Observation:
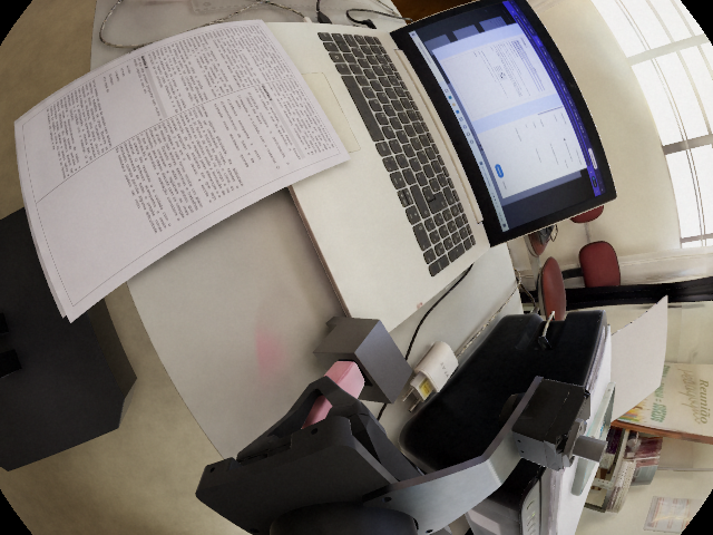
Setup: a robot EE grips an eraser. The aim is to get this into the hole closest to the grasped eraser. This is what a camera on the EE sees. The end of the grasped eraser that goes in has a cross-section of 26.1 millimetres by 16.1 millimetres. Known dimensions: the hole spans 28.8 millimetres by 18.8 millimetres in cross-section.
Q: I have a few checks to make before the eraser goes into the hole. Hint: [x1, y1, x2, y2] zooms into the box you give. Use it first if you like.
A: [280, 320, 410, 450]
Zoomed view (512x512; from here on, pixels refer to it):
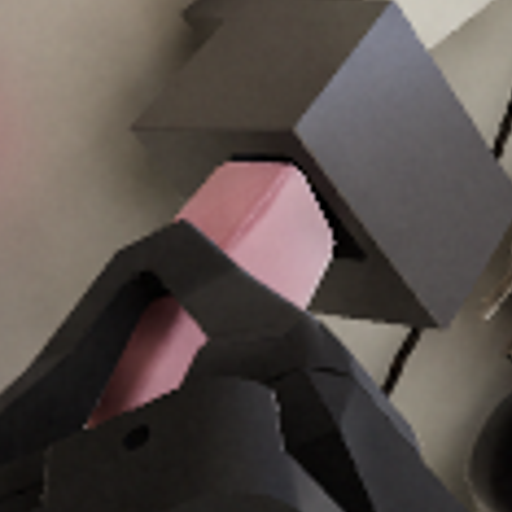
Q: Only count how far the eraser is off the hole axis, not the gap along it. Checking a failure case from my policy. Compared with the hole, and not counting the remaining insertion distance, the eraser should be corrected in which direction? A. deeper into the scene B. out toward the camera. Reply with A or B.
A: A
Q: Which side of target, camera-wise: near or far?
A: Near.
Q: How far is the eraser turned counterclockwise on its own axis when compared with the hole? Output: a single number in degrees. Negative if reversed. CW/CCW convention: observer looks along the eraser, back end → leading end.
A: -10
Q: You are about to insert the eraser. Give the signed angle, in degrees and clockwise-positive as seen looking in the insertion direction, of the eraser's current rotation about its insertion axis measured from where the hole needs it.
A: +10°
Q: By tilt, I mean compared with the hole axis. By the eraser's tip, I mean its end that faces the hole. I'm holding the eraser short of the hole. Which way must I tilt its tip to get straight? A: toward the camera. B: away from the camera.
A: A
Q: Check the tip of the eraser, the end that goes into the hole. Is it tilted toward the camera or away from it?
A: Away from it
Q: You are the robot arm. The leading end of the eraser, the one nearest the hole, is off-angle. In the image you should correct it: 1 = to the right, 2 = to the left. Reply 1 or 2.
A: 1
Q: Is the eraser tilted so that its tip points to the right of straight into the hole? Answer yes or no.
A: no
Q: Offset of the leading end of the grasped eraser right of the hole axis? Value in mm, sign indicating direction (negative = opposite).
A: -3.5
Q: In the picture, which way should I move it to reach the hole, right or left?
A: right
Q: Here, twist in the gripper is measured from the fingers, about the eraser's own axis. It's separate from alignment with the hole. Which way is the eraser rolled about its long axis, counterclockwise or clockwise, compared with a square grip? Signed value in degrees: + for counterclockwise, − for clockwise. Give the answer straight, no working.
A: -10
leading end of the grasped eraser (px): [283, 196]
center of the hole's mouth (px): [298, 208]
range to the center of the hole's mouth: 21.7 cm
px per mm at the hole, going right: 5.3
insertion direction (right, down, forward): [0.53, -0.52, 0.67]
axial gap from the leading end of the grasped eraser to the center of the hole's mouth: 3.7 mm
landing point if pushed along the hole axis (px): [294, 182]
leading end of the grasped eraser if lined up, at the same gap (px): [287, 222]
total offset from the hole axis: 8.7 mm
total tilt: 9°
